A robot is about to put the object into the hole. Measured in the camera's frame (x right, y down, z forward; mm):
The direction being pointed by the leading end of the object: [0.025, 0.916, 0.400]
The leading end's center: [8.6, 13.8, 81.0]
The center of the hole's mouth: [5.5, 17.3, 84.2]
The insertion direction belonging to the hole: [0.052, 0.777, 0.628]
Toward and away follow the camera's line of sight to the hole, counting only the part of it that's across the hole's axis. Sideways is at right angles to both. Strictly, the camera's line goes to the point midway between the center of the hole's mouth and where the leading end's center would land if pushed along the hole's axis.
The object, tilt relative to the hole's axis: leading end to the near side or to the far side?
near side
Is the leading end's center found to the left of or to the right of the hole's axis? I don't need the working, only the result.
right
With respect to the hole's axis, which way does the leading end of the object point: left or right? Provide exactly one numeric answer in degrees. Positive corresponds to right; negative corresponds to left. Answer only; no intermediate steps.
0
